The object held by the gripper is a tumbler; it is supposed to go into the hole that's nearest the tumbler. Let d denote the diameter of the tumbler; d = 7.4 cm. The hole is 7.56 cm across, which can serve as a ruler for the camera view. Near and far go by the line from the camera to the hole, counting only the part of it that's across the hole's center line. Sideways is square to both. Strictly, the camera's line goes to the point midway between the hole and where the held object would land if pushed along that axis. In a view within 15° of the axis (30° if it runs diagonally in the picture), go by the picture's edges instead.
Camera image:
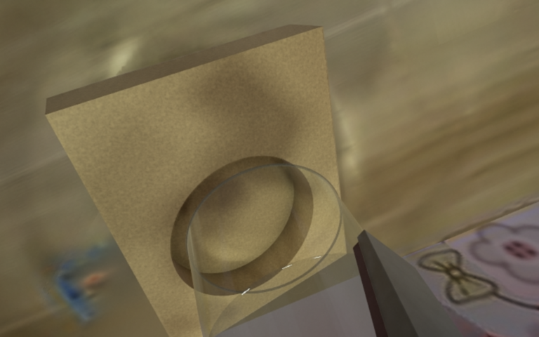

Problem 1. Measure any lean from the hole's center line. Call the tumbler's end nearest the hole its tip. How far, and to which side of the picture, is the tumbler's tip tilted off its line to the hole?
14° to the right
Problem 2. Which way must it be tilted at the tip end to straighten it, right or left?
left
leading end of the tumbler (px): (267, 234)
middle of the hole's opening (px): (249, 229)
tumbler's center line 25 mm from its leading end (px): (284, 273)
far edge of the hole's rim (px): (284, 267)
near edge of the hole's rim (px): (202, 180)
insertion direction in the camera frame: [-0.49, -0.36, 0.79]
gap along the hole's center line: 10 mm
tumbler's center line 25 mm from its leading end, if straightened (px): (298, 266)
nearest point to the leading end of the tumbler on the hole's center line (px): (259, 241)
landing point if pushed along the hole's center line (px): (257, 223)
